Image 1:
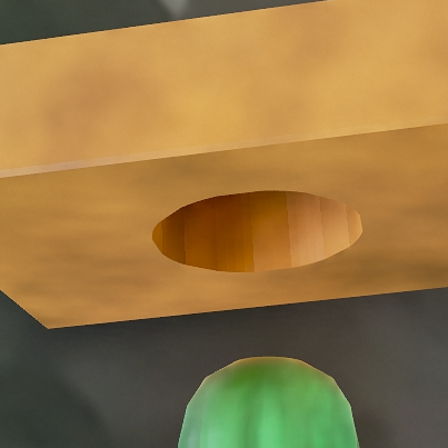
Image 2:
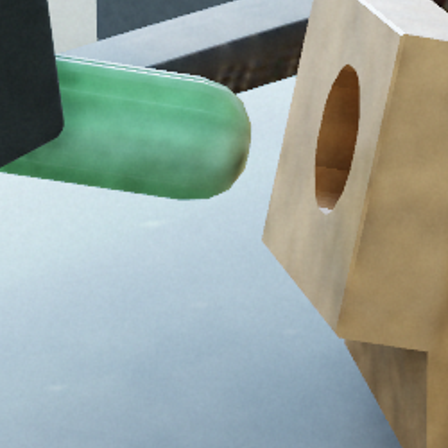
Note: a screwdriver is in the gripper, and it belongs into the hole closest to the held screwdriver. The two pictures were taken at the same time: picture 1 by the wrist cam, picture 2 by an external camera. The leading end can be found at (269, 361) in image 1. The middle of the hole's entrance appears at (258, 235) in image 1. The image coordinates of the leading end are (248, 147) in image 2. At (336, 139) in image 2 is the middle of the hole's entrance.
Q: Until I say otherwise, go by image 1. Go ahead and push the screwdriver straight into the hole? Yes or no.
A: No. Swing the screwdriver's back end 4° right, pivoting on its leading end. Shift the screwdriver 3.7 mm to the near side. Then slide it straight in.
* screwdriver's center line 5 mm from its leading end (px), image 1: (269, 406)
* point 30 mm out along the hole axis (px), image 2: (152, 107)
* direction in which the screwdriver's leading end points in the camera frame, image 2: [0.98, 0.16, 0.16]
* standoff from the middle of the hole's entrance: 13.7 mm
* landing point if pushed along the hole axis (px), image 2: (331, 161)
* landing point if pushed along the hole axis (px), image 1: (261, 247)
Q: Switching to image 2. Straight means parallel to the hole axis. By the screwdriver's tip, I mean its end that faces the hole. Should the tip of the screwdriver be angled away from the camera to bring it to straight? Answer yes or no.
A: yes
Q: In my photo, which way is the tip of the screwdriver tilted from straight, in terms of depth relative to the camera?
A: Toward the camera
